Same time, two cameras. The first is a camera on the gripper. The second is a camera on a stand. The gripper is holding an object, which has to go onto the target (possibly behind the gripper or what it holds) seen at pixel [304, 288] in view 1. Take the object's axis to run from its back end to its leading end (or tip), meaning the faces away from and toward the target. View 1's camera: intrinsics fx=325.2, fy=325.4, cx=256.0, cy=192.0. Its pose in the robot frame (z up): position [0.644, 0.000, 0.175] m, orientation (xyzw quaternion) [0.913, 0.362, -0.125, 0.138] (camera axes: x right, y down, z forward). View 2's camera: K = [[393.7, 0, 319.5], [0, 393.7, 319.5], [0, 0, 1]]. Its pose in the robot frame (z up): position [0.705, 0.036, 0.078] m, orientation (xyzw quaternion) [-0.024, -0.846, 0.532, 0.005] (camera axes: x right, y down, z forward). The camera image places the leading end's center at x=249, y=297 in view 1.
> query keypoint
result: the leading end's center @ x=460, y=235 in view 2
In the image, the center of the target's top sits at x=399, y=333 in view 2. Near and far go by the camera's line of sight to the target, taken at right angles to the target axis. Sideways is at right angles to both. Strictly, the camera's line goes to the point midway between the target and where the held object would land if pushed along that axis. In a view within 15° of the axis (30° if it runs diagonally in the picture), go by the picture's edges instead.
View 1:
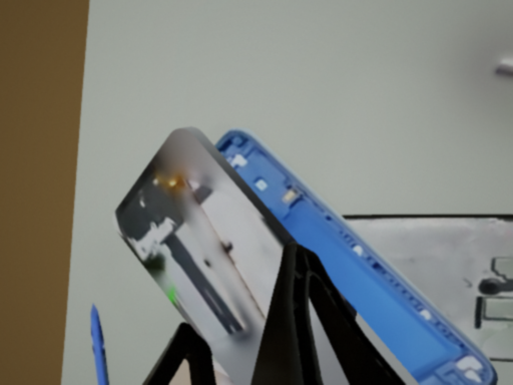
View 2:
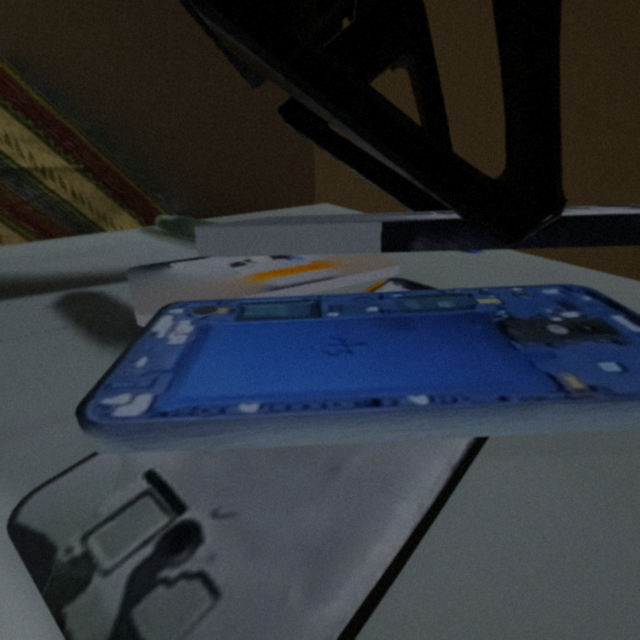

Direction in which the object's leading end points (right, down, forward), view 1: [0.42, -0.28, 0.87]
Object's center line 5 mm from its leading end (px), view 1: x=244, y=303

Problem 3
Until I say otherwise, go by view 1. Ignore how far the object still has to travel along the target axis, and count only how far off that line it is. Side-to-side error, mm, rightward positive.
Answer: -20 mm
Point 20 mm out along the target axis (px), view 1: x=296, y=307
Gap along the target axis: 30 mm
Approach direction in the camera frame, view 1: [0.33, -0.16, 0.93]
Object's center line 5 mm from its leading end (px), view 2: x=461, y=219

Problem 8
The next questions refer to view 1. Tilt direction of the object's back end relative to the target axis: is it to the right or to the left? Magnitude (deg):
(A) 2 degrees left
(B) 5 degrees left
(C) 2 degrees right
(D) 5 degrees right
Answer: A
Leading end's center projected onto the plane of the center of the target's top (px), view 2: x=448, y=320

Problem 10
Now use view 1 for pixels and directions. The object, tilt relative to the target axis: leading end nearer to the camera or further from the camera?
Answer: Nearer

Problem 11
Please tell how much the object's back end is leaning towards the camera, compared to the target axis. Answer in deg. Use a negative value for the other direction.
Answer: -9

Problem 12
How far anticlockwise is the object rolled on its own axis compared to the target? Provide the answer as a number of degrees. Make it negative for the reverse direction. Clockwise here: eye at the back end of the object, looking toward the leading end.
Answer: -6

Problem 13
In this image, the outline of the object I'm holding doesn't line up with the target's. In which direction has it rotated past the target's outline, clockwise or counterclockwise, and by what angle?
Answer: Clockwise, 6°.
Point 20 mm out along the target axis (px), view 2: x=404, y=275
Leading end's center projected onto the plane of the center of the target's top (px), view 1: x=269, y=271
